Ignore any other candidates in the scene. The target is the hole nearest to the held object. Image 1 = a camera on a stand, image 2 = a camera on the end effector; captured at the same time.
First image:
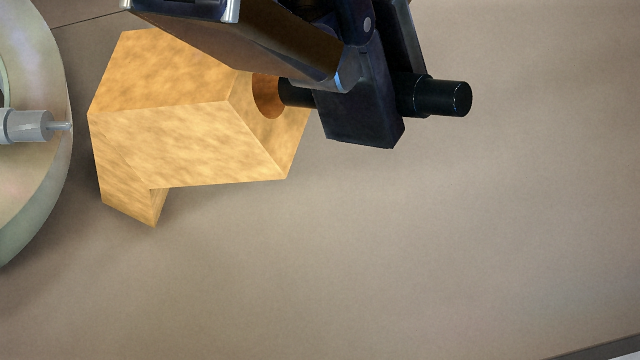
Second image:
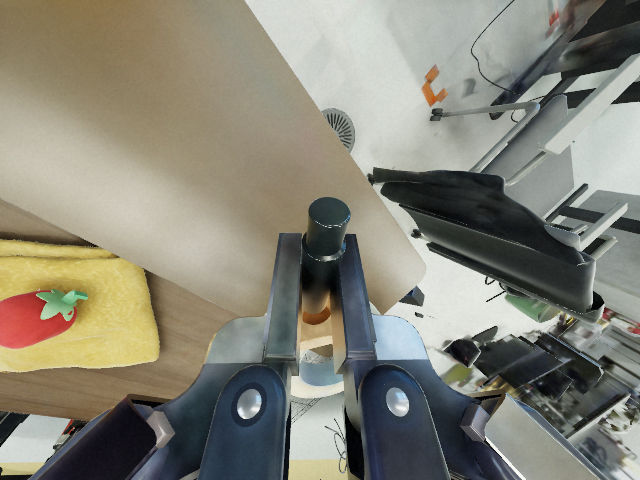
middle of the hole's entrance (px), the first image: (269, 87)
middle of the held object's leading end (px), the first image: (289, 85)
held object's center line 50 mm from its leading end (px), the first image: (443, 97)
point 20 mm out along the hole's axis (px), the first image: (330, 81)
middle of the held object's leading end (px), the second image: (313, 300)
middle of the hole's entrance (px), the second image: (314, 304)
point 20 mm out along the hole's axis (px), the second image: (311, 291)
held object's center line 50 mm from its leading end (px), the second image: (326, 228)
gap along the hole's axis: 6.5 mm
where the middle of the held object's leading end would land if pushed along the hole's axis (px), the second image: (314, 304)
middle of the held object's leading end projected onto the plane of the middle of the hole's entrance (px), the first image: (269, 87)

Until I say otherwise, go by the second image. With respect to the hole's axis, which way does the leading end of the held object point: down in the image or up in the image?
down

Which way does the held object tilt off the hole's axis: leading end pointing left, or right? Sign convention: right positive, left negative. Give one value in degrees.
-7

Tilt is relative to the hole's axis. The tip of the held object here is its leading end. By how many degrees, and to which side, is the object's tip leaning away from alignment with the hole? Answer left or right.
7 degrees, left

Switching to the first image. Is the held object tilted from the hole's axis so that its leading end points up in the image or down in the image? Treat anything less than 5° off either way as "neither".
up
